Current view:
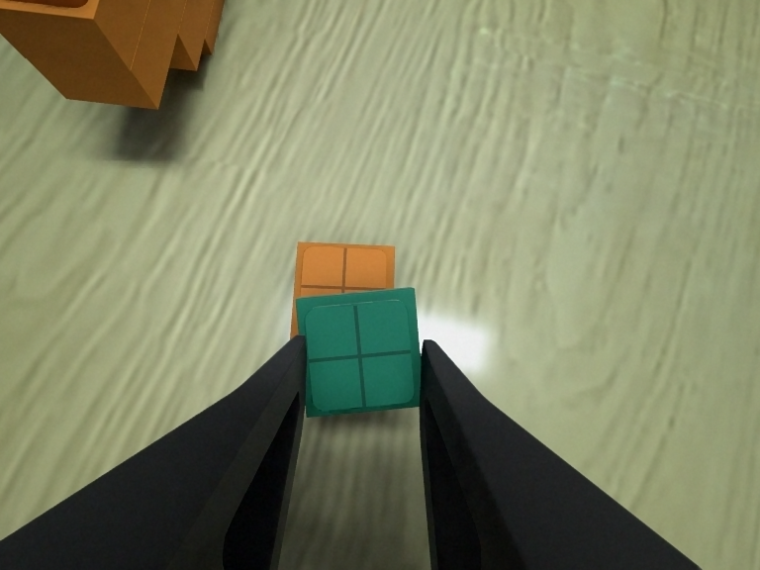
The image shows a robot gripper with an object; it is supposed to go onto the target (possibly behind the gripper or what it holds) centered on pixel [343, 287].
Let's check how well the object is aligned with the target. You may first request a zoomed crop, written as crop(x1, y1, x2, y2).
crop(190, 200, 560, 570)
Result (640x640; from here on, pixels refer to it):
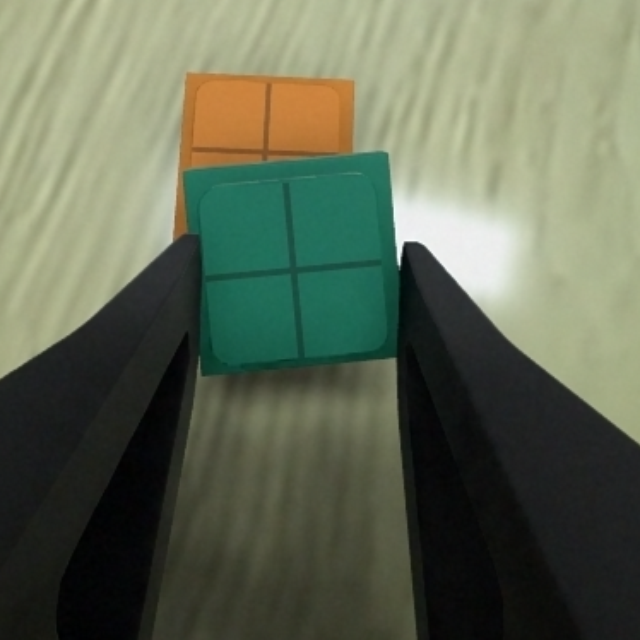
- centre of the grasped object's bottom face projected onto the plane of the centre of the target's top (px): (295, 258)
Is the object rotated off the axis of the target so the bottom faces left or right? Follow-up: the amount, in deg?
right, 1°
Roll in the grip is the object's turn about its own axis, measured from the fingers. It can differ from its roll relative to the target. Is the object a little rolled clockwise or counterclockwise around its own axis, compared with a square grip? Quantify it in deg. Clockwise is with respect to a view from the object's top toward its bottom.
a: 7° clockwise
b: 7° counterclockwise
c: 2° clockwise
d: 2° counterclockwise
b
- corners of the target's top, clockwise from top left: (194, 76), (343, 83), (338, 230), (183, 224)
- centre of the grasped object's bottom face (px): (296, 254)
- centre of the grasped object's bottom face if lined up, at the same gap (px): (264, 144)
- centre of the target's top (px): (265, 152)
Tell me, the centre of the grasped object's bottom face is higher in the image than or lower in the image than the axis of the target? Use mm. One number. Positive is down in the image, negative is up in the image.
19
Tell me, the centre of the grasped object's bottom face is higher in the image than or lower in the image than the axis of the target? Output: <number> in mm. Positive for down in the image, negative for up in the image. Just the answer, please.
19
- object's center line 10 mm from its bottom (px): (294, 265)
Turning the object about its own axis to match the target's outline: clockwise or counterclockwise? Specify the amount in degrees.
clockwise, 7°
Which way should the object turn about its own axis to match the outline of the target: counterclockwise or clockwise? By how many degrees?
clockwise, 7°
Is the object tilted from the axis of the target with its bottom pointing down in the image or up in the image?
up
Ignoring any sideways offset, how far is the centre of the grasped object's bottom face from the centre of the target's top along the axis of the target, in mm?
Hard to tell when looking along the axis: probably 3 to 18 mm. A look from the side would settle it.
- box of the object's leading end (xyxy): [191, 150, 399, 359]
